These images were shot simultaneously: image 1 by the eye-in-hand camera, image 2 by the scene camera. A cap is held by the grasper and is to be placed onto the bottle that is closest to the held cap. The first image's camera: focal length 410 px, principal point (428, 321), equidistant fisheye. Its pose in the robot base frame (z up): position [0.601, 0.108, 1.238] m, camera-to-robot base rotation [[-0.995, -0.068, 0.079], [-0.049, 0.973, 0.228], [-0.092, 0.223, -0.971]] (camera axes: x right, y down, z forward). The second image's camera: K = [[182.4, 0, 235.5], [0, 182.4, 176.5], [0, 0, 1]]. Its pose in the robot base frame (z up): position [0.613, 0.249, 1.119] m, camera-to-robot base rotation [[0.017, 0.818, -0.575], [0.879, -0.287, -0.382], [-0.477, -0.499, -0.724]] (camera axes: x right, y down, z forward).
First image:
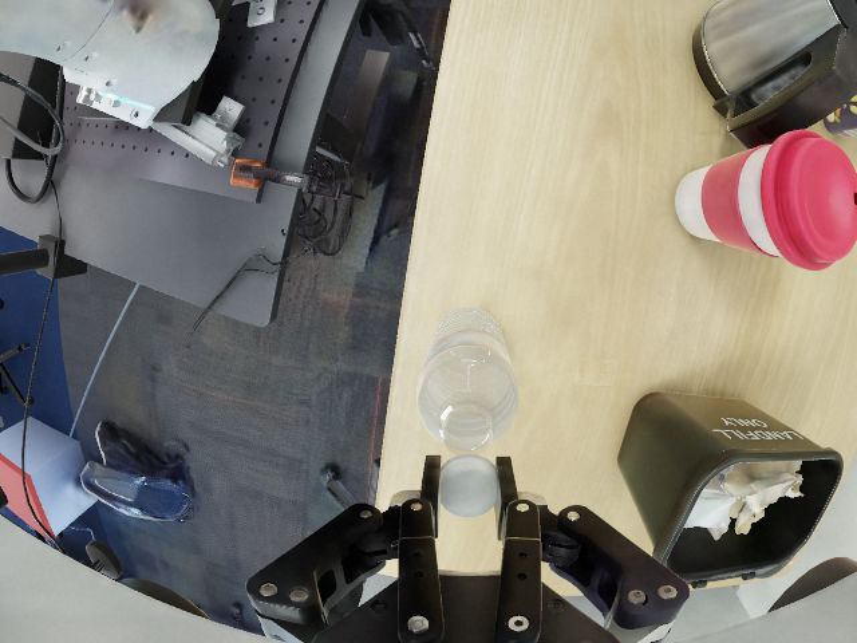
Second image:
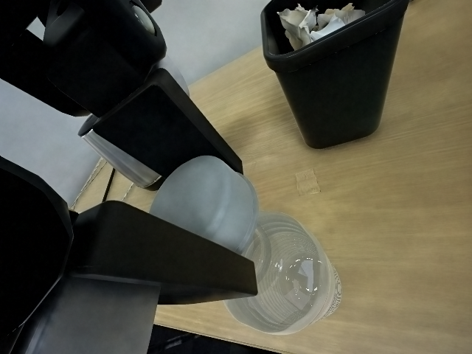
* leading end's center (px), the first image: (468, 480)
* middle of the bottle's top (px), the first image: (467, 429)
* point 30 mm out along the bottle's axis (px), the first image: (467, 460)
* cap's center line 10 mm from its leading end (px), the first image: (468, 492)
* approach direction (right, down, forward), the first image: [0.09, -0.22, 0.97]
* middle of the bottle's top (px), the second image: (233, 249)
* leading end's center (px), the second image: (213, 216)
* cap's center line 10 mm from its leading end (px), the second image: (188, 203)
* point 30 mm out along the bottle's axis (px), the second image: (186, 229)
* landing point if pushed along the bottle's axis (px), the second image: (256, 242)
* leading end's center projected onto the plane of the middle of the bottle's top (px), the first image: (468, 447)

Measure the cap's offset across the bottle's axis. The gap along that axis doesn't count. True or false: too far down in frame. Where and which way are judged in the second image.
False

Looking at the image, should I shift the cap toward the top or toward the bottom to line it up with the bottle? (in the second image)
Shift it toward the bottom of the image.

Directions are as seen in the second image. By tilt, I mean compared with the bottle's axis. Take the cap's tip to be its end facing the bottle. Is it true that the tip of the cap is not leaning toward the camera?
No

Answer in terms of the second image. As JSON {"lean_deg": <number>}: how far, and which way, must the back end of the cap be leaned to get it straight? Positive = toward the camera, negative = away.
{"lean_deg": 3}

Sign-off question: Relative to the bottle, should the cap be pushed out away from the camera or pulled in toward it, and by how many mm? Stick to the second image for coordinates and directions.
Out away from the camera, 8.5 mm
